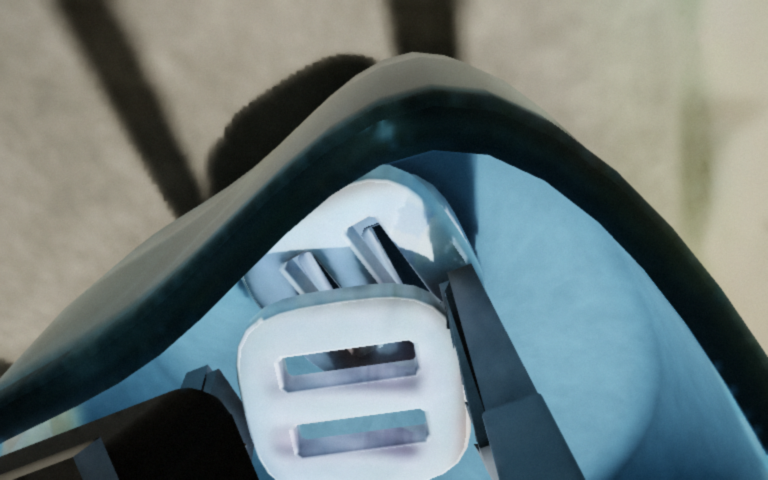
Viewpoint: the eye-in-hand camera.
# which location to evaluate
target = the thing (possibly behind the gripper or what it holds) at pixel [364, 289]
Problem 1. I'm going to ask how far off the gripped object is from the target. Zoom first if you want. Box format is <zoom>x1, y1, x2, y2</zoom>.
<zoom>80, 10, 550, 480</zoom>
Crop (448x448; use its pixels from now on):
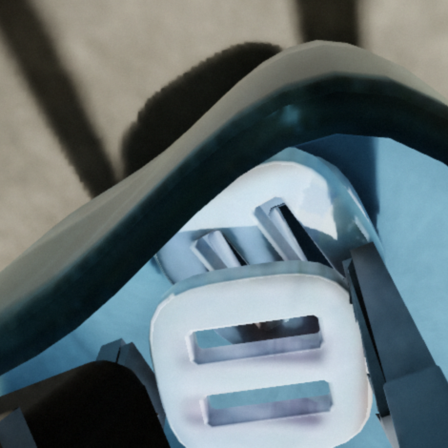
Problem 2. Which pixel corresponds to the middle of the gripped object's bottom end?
(263, 356)
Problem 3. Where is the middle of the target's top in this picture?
(271, 266)
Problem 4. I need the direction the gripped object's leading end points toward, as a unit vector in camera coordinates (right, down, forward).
[0.01, -0.29, 0.96]
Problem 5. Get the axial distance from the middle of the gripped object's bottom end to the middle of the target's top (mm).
5.8
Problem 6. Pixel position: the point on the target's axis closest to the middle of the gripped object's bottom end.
(269, 284)
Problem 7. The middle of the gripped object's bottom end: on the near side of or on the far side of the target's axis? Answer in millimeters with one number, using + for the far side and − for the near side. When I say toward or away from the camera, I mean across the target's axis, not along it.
17.1
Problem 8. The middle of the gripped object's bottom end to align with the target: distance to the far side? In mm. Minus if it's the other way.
-17.1
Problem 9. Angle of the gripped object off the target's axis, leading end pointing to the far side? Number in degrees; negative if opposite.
14
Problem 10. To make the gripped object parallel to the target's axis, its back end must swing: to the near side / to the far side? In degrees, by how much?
14° to the far side
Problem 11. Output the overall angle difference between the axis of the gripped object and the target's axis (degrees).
14
